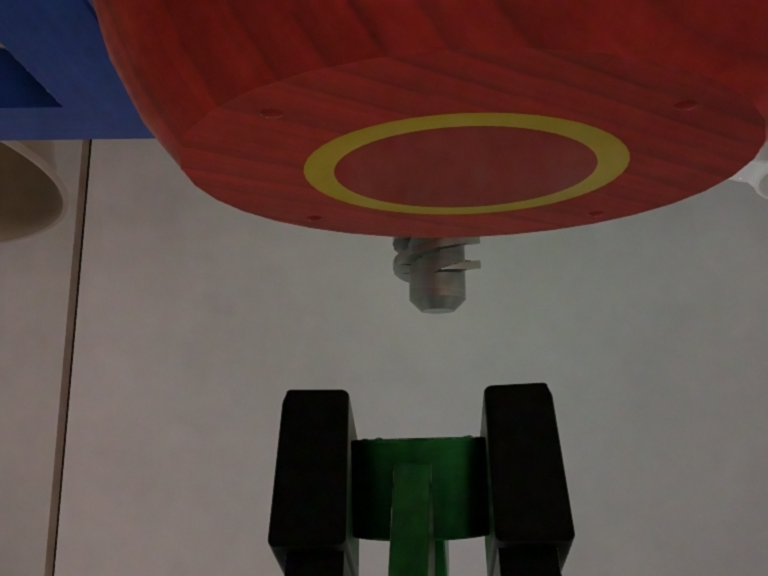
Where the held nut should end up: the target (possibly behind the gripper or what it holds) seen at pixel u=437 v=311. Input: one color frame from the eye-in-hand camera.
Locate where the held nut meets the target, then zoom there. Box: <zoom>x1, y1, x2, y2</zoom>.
<zoom>190, 136, 630, 576</zoom>
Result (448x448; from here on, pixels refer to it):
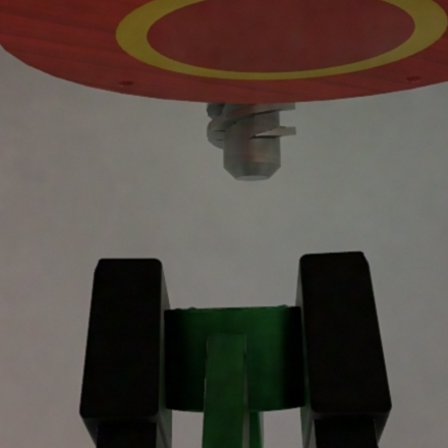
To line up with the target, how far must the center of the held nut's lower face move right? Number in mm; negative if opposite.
+2
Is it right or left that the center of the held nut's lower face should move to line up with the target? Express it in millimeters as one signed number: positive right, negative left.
+2
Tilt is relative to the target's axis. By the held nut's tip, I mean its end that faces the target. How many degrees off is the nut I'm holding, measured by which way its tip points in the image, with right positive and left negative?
-2°
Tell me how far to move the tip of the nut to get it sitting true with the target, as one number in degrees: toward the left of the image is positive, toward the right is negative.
-2°
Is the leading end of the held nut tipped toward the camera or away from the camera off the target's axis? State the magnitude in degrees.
Toward, 3 degrees
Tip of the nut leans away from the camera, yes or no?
No
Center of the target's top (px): x=251, y=178
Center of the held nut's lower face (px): x=233, y=306
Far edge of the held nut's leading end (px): x=234, y=305
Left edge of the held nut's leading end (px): x=156, y=308
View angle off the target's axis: 79 degrees
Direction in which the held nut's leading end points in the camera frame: [-0.03, -0.99, 0.16]
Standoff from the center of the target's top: 15 mm
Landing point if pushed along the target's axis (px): x=234, y=177
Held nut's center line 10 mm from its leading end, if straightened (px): x=232, y=394
